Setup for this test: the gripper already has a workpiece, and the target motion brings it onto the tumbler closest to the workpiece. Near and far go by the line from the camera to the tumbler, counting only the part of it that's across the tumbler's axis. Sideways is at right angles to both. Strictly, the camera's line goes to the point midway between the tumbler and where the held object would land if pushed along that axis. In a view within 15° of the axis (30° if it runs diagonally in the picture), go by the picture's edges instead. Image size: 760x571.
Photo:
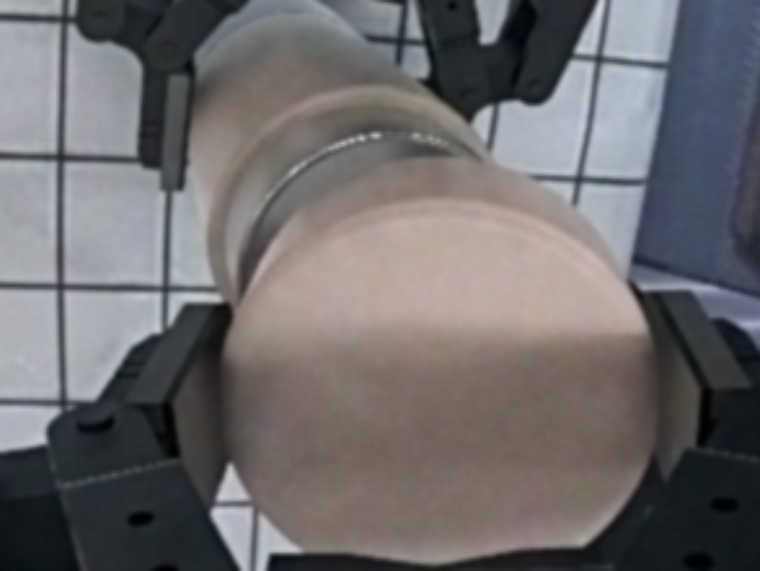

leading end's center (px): (438, 346)
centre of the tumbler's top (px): (386, 276)
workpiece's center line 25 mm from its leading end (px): (439, 419)
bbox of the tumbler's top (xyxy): [234, 129, 527, 407]
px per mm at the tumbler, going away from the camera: 4.8
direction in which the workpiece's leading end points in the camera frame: [-0.02, -0.30, 0.95]
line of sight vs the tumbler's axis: 27 degrees
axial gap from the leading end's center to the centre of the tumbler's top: 29.2 mm
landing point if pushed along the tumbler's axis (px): (394, 276)
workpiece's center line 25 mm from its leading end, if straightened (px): (489, 425)
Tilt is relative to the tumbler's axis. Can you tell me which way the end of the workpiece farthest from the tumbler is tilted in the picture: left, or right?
Left
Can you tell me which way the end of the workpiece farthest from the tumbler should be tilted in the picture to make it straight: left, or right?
Right
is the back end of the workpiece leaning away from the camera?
no
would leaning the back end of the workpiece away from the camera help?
yes
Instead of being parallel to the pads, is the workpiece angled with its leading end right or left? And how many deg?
0 degrees
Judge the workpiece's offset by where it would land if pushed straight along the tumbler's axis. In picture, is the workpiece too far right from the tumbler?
Yes
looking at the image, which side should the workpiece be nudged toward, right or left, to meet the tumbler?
left
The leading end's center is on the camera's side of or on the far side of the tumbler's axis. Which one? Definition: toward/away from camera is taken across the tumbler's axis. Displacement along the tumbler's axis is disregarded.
far side
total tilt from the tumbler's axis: 17 degrees
